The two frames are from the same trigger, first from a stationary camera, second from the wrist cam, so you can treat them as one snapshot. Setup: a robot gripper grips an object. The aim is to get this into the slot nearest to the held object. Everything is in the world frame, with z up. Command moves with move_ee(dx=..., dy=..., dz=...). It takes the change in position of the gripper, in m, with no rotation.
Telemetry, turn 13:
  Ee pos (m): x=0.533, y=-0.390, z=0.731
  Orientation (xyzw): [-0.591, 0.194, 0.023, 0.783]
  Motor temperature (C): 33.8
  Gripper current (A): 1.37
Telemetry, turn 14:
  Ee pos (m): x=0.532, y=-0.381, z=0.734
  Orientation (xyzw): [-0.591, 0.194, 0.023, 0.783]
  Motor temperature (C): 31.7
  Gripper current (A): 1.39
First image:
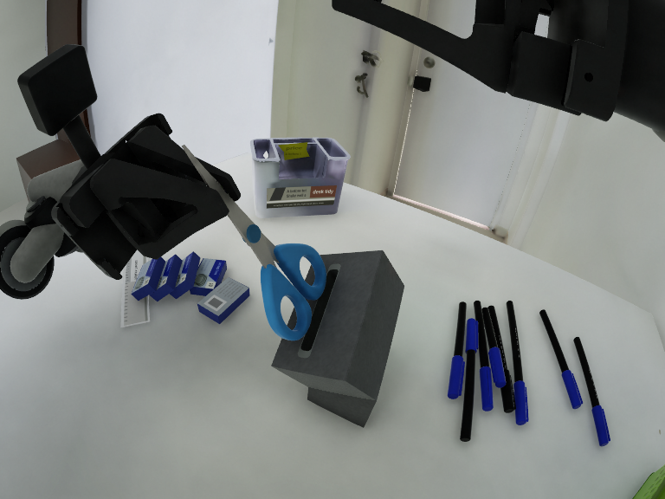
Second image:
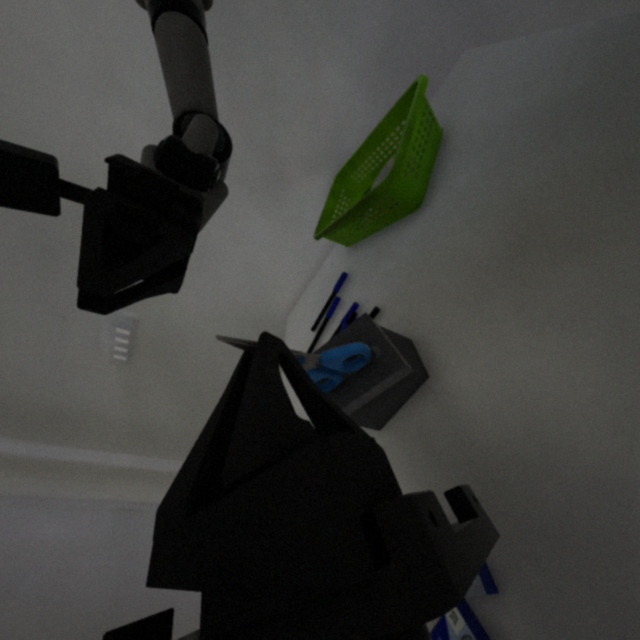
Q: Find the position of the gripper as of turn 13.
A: x=0.533, y=-0.390, z=0.731
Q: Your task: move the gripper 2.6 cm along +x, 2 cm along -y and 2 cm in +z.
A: move_ee(dx=0.026, dy=-0.020, dz=0.020)
